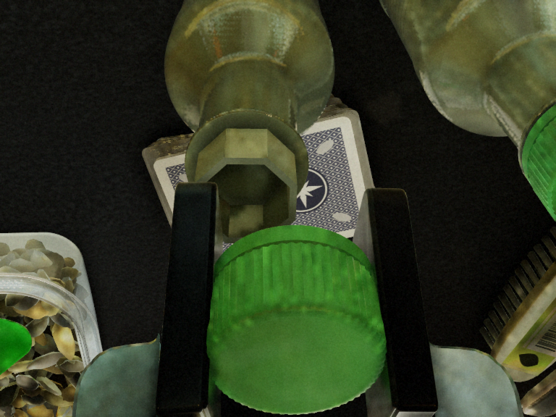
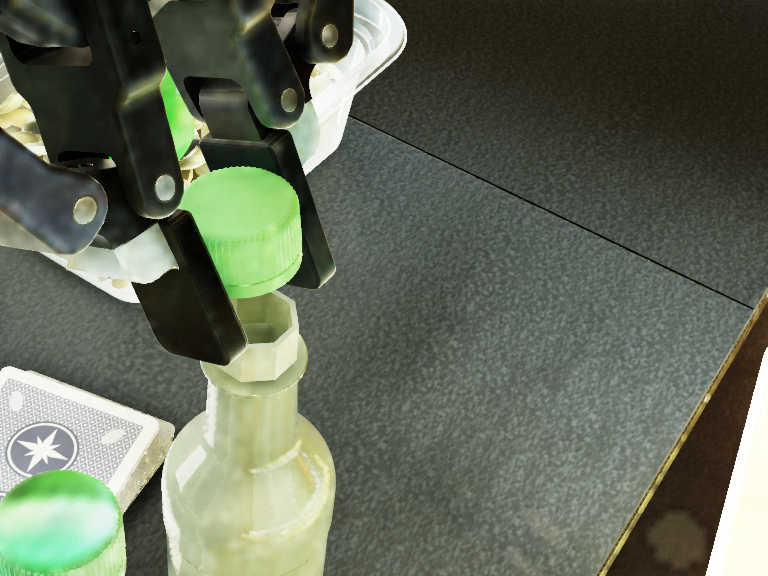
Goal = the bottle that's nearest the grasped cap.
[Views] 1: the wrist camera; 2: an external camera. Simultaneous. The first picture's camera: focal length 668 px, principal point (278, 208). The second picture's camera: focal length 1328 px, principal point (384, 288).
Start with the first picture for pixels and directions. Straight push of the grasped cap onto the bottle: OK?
Not yet. Swing the grasped cap's rear end 7° toward the viewer, pivoting on its leading end. Shift the grasped cap 8.0 mm to the left and 1.7 mm away from the viewer. Then guide it straight on.
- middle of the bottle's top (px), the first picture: (245, 202)
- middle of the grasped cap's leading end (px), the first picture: (291, 285)
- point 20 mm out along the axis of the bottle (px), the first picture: (243, 266)
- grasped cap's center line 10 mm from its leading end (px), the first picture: (294, 335)
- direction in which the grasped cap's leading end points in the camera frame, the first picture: [-0.02, -0.64, 0.76]
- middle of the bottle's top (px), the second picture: (255, 316)
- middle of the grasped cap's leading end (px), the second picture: (242, 257)
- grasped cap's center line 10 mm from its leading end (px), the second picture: (238, 222)
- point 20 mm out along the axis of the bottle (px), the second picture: (257, 256)
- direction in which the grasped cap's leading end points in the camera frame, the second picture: [0.00, 0.73, 0.68]
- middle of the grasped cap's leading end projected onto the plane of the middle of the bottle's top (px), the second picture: (240, 339)
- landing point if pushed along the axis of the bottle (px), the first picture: (286, 194)
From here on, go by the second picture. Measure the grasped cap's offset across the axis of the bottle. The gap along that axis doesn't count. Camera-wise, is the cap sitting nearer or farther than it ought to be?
nearer
